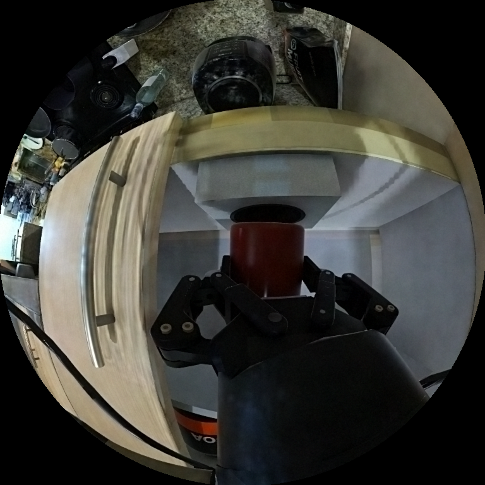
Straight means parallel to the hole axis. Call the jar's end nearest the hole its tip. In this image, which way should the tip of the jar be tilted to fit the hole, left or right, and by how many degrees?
Left, 3 degrees
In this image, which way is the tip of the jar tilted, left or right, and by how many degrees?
Right, 3 degrees
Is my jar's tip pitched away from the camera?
No.
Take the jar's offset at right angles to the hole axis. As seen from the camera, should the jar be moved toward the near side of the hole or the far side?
far
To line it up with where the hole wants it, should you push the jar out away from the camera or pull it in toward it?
Push out
